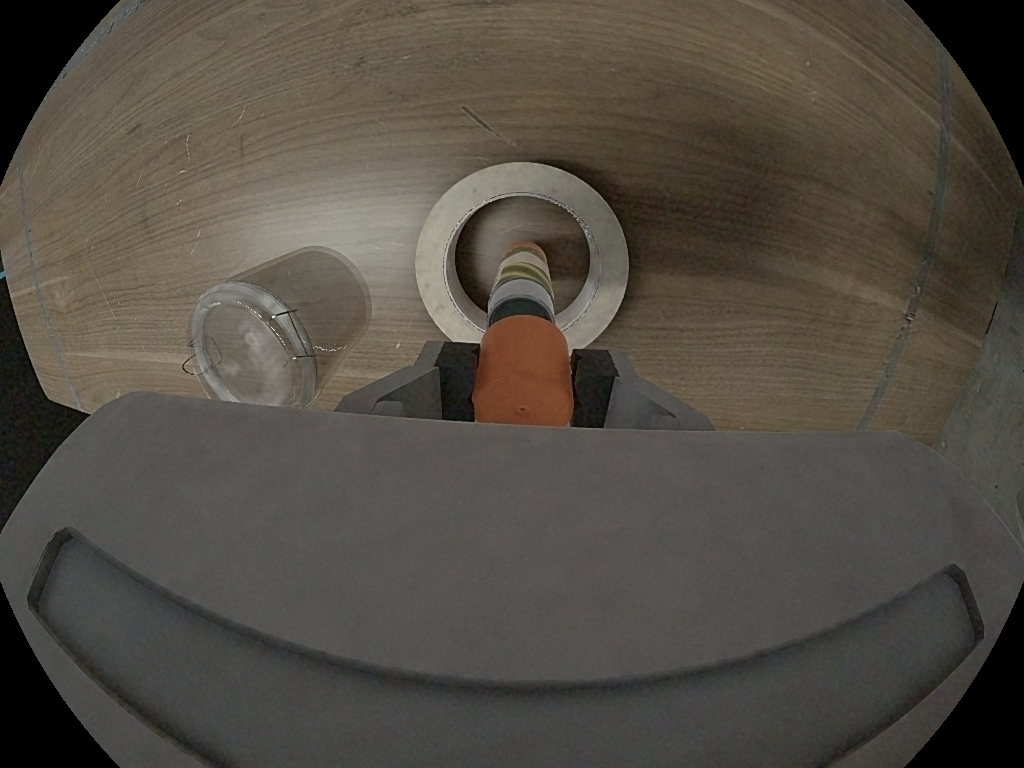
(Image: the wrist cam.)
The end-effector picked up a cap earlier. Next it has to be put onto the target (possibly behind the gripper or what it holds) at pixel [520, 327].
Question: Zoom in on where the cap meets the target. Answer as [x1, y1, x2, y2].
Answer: [430, 280, 610, 460]
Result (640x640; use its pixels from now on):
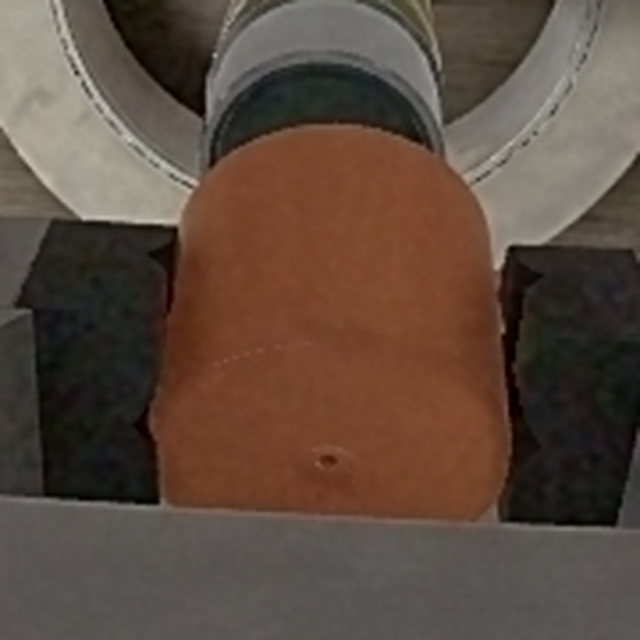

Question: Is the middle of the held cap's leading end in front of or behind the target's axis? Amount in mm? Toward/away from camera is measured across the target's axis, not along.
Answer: 0 mm

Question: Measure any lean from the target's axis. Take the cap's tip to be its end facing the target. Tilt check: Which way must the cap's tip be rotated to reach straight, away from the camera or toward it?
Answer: The tip must be rotated 12° away from the camera.

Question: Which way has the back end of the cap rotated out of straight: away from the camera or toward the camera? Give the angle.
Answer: Away from the camera, 12°

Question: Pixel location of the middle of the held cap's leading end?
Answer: (333, 254)

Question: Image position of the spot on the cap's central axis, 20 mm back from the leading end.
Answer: (328, 426)

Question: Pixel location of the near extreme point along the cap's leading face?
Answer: (341, 123)

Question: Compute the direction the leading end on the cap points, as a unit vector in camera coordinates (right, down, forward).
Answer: [0.04, -0.69, 0.72]

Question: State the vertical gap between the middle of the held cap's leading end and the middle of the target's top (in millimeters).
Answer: 19 mm

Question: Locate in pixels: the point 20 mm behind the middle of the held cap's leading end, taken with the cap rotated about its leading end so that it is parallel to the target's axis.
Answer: (328, 380)

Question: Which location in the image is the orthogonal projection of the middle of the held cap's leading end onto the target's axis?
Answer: (315, 257)

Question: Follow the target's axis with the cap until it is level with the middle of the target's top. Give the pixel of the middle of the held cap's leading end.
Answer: (337, 167)

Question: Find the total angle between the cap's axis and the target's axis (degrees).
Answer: 12 deg
